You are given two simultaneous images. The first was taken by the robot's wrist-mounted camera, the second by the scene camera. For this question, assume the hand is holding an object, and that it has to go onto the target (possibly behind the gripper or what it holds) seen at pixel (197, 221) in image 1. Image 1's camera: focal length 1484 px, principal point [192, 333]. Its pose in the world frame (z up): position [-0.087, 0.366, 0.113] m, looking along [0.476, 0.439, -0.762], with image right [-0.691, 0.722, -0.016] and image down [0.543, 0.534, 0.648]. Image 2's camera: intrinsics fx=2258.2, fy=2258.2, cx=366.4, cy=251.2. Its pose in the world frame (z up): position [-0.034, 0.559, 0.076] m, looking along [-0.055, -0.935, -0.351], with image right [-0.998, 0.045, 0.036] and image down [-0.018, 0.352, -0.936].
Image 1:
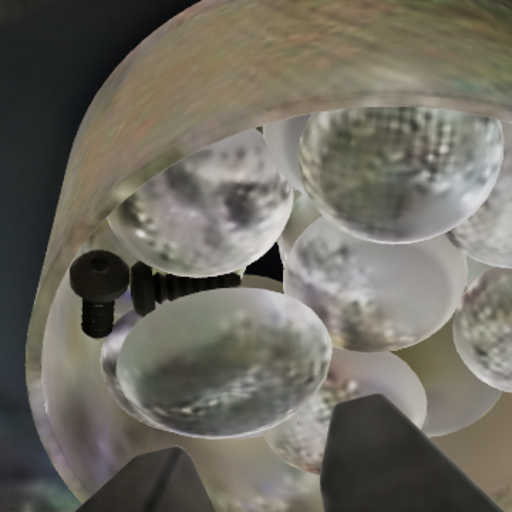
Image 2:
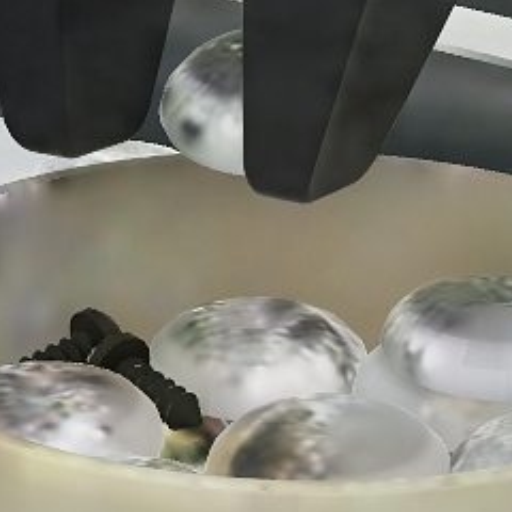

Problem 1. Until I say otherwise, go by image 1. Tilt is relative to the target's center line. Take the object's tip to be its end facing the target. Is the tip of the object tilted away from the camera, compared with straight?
No
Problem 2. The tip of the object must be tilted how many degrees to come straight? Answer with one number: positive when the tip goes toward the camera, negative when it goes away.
-13°
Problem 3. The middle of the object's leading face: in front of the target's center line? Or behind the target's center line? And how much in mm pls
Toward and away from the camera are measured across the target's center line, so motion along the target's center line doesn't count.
1 mm behind
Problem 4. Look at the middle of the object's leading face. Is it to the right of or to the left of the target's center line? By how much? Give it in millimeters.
2 mm right
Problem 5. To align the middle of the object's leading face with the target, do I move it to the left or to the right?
Left
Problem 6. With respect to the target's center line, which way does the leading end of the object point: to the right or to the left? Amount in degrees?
7° left
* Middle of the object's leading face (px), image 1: [223, 352]
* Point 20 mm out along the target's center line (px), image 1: [193, 389]
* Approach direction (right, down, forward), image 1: [0.02, -0.65, 0.76]
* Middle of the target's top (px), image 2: [259, 317]
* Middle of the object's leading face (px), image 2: [279, 114]
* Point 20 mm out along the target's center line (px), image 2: [265, 38]
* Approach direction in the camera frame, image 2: [-0.04, 0.94, 0.35]
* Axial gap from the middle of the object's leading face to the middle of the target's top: 15 mm
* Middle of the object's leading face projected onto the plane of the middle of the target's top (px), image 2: [274, 328]
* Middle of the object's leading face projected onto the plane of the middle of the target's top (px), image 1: [223, 227]
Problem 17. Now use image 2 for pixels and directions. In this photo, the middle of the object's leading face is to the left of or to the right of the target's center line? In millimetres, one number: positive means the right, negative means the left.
+1
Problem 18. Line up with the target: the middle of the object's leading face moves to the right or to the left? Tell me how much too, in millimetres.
1 mm left
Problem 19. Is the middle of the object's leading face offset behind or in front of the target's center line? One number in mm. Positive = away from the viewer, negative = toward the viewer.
-2
